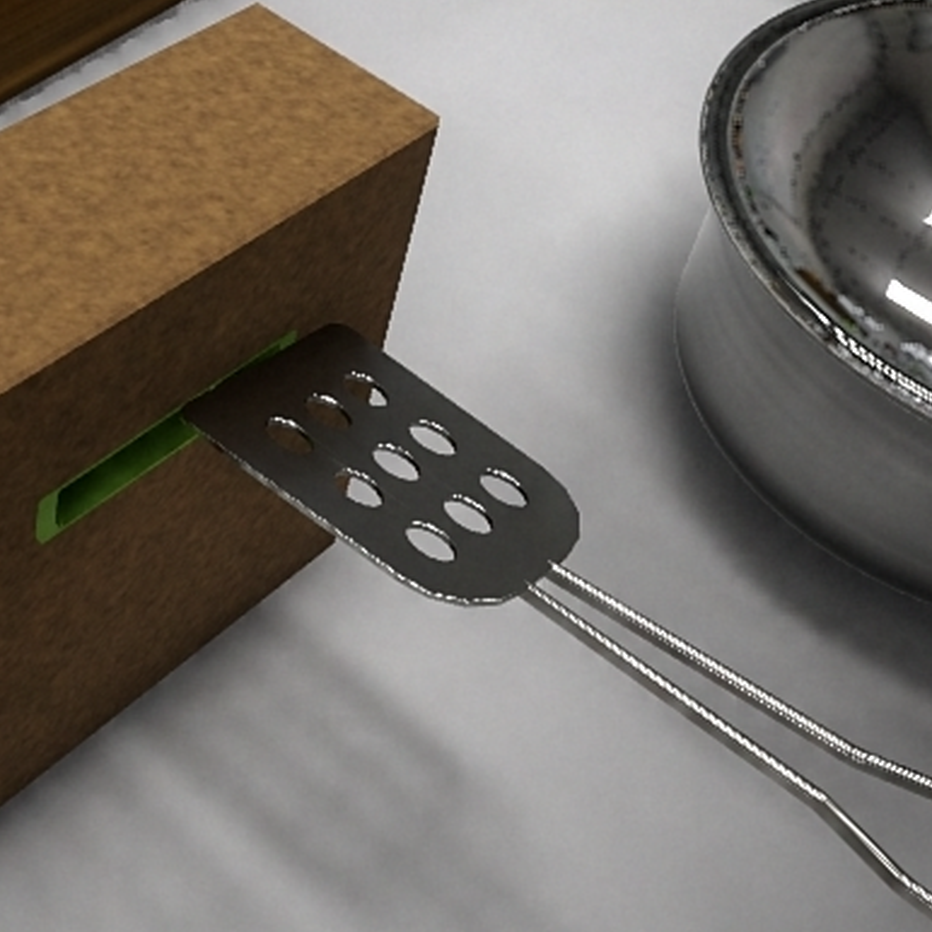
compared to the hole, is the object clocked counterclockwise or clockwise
clockwise
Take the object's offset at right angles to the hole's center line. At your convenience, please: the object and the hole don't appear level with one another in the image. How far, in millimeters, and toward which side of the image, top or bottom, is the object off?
Toward the top, 10.9 mm
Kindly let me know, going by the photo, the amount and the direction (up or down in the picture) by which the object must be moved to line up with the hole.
Down, 10.9 mm
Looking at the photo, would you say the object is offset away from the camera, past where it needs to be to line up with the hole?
Yes
